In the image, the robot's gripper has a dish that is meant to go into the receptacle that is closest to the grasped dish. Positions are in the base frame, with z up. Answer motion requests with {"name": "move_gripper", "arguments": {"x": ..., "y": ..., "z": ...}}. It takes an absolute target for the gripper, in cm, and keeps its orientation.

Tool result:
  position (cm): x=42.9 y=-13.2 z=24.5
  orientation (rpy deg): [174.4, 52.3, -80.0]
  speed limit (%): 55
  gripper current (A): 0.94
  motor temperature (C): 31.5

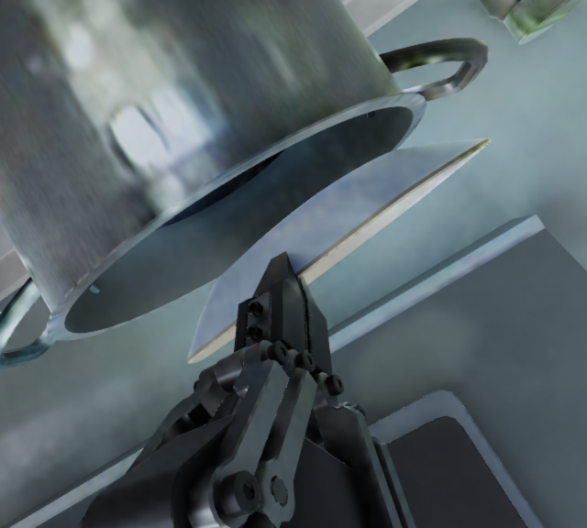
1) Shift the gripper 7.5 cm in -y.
{"name": "move_gripper", "arguments": {"x": 42.9, "y": -20.7, "z": 24.5}}
